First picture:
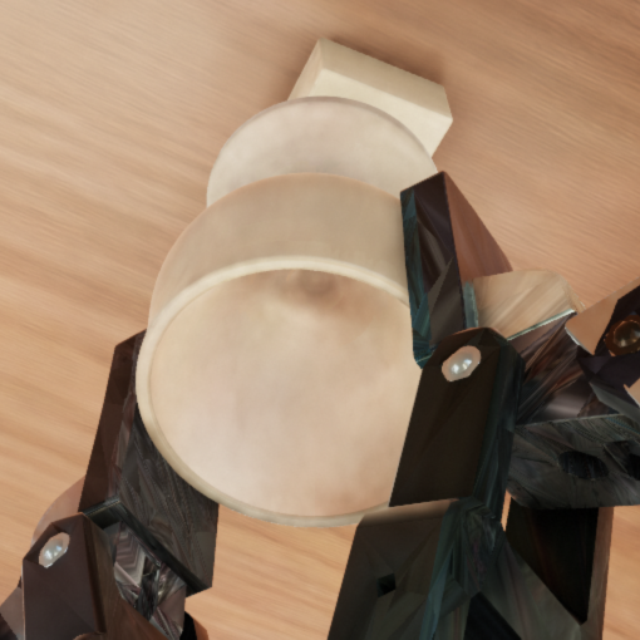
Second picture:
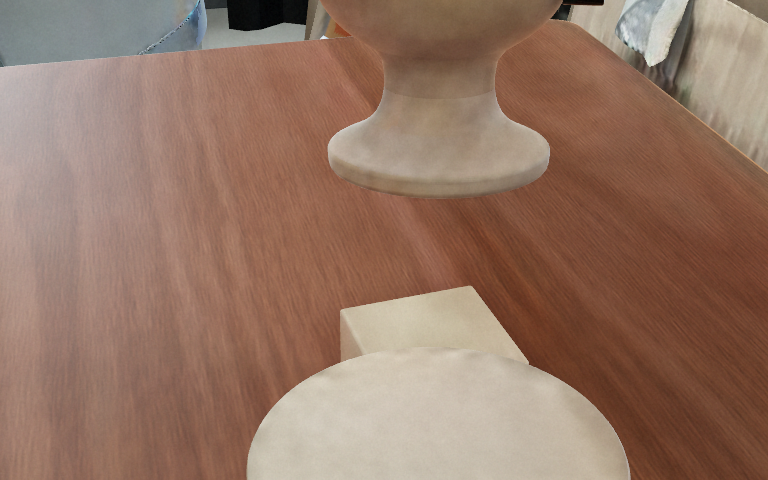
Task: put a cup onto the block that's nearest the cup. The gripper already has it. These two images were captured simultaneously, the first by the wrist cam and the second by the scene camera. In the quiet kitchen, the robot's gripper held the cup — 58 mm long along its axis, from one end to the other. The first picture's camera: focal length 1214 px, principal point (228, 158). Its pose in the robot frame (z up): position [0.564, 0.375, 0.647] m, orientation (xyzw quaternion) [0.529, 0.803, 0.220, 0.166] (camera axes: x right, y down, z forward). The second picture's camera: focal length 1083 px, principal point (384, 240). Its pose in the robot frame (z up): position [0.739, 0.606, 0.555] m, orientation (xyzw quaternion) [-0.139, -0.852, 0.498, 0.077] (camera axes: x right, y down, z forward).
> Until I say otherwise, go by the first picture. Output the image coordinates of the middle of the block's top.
(357, 151)
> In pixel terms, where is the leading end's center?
(324, 199)
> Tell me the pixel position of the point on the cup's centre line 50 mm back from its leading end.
(304, 368)
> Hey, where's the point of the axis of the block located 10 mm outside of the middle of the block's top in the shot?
(360, 177)
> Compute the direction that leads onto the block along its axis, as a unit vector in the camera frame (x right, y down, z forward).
[0.03, -0.53, 0.85]
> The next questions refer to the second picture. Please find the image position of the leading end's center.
(438, 163)
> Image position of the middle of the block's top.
(431, 333)
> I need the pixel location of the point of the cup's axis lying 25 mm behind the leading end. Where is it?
(439, 32)
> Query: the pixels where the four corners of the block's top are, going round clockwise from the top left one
(337, 307), (472, 283), (532, 361), (383, 392)
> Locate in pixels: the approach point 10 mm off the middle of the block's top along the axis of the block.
(432, 289)
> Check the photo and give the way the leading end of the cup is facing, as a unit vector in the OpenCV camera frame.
[0.01, 0.93, 0.38]
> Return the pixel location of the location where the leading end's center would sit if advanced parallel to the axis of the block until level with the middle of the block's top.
(435, 300)
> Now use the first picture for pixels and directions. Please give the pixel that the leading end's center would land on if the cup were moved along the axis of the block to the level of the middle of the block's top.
(319, 113)
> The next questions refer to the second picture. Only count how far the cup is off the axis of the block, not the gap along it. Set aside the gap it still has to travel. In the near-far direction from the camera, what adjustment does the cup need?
Move it nearer the camera.
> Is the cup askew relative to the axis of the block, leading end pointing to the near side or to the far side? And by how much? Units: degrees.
Near side, 7°
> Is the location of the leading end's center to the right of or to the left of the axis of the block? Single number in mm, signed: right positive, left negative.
0.6
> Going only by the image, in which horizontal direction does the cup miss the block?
Rightward
